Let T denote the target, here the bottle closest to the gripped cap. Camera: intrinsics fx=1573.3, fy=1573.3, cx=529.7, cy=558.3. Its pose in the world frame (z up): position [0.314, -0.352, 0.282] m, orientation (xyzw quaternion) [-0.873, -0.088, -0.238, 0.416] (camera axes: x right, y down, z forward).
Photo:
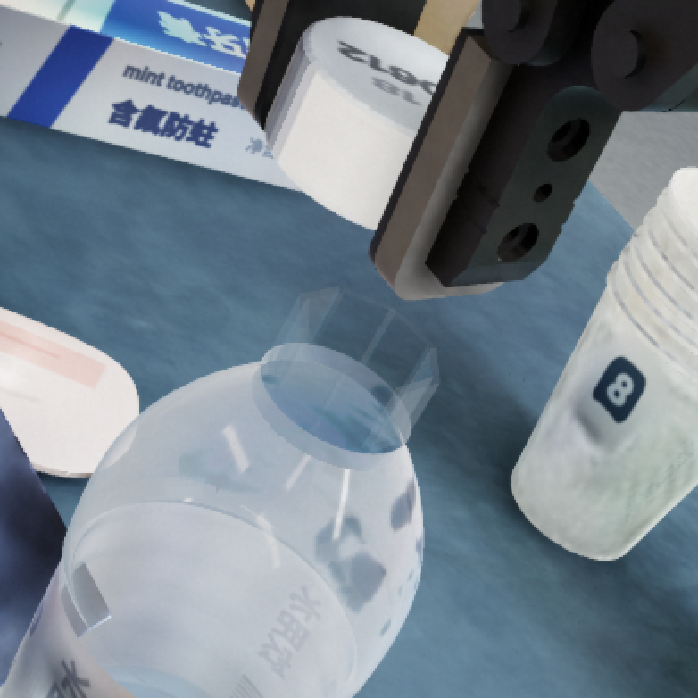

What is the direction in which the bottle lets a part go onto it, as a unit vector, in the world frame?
[0.00, 0.00, -1.00]
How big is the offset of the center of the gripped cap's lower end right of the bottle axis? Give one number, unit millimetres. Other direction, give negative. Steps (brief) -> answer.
Lower end at [364, 175], bottle at [371, 337]
Gap along the axis ≈ 25.7 mm
Pushed straight on, it lands at [290, 315]
Its miss has a component of 81.7 px left
Scale that way ≈ 6.68 px/mm
Offset = 81.7 / 6.68 = 12.2 mm
Answer: -12.2
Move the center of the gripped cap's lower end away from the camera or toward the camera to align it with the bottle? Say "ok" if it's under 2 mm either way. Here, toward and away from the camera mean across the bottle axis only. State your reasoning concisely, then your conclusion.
Lower end at [364, 175], bottle at [371, 337]
Gap along the axis ≈ 25.7 mm
Pushed straight on, it lands at [290, 315]
Its miss has a component of 20.4 px toward the camera
Scale that way ≈ 3.24 px/mm
Offset = 20.4 / 3.24 = 6.3 mm
Answer: away
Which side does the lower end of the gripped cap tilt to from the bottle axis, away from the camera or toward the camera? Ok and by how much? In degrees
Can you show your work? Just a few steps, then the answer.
If it were straight, the gripped cap would be seen about 66° from end-on
It's seen about 64° from end-on
Its tail end leans 66 - 64 = 2° toward the camera, so its lower end points away from the camera
Answer: 2 degrees away
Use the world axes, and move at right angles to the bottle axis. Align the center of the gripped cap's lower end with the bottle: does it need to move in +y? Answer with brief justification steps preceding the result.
Move right ≈ 12.2 mm, along [0.98, -0.20, 0.00]
Move away from the camera ≈ 6.3 mm, along [0.20, 0.98, 0.00]
y: 12.2 × -0.2 + 6.3 × 0.98 = 3.7 mm
Answer: yes
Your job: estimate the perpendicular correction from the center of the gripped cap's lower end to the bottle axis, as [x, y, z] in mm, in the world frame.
[13.2, 3.7, 0.0]
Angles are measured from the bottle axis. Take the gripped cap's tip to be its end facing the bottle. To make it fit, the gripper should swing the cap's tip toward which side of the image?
Left
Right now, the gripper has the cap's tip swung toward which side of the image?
Right
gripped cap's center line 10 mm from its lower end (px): [392, 115]
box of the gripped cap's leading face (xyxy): [261, 110, 462, 244]
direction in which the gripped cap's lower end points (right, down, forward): [-0.45, 0.68, 0.58]
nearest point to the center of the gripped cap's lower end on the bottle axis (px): [447, 203]
